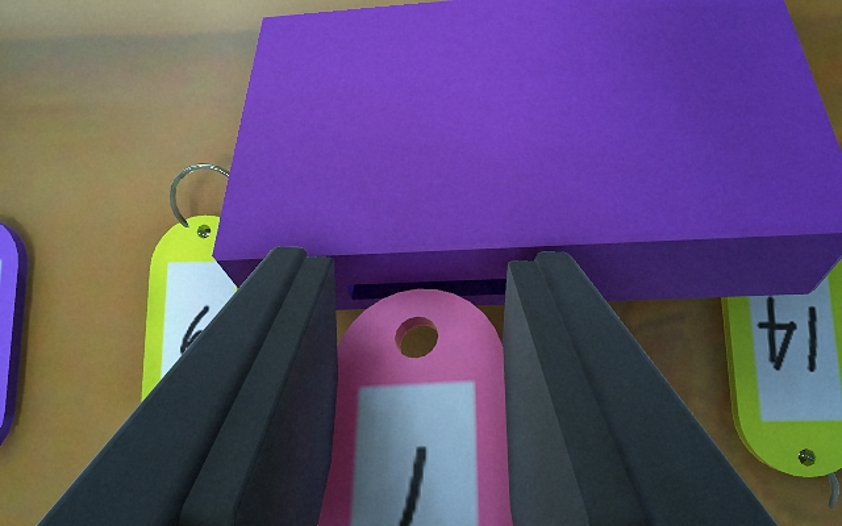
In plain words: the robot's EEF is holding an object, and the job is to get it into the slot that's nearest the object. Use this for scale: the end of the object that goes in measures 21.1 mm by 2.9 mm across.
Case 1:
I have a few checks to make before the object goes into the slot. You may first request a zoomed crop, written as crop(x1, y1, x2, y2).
crop(260, 76, 710, 526)
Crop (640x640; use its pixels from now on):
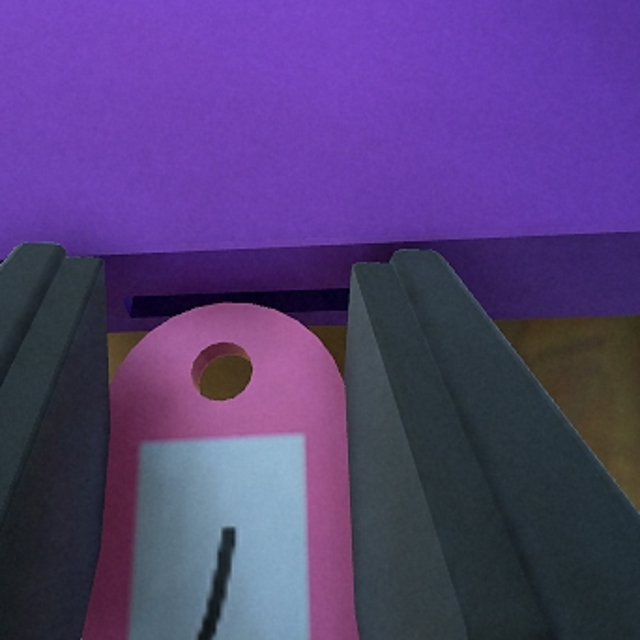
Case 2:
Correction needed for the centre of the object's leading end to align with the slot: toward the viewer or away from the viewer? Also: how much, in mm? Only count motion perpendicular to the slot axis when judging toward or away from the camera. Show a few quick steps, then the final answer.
Leading end at [226, 309], slot at [245, 303]
Gap along the axis ≈ 1.6 mm
Pushed straight in, it lands at [227, 293]
Its miss has a component of 9.3 px toward the viewer
Scale that way ≈ 5.11 px/mm
Offset = 9.3 / 5.11 = 1.8 mm
Answer: away, 1.8 mm
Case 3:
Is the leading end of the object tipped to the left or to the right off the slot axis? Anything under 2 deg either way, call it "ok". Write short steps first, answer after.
Leading end at [226, 309]
20 mm back along its center line: [222, 537]
If it were straight, that would be at [220, 535]
The difference has a component of 2.4 px to the right
At about 12.65 px/mm, that's 2.4 / 12.65 = 0.2 mm
Its back end leans asin(0.2 / 20) = 1° that way, so its leading end points to the left
Answer: ok
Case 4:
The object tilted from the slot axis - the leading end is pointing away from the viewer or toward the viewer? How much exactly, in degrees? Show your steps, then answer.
If it were straight, the object would be seen about 63° from end-on
It's seen about 65° from end-on
Its back end leans 65 - 63 = 2° away from the viewer, so its leading end points toward the viewer
Answer: toward, 2 deg
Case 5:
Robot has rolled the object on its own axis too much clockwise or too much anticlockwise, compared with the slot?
anticlockwise
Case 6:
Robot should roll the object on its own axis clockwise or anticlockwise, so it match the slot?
clockwise
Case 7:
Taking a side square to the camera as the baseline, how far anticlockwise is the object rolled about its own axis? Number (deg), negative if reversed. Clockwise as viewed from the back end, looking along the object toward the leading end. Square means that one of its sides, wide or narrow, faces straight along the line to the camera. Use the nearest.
13
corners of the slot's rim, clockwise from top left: [120, 296], [369, 287], [369, 309], [130, 318]
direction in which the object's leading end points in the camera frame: [0.02, -0.88, 0.47]
